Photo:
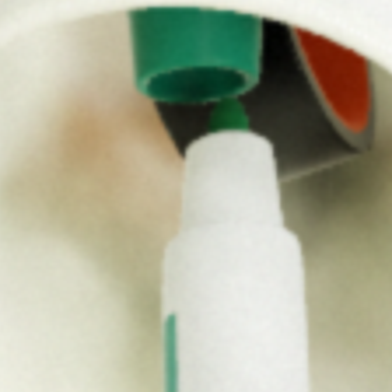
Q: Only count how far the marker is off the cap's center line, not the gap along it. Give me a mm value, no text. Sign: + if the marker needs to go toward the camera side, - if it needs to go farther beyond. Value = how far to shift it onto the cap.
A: -3

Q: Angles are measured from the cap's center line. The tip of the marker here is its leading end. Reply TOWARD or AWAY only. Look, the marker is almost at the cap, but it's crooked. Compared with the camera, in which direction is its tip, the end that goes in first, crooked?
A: AWAY

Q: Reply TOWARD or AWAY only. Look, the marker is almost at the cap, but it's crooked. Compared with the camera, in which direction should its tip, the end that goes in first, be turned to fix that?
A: TOWARD

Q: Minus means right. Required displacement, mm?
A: 4 mm

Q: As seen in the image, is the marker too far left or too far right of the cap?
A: Too far right

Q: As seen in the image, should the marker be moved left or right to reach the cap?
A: Left
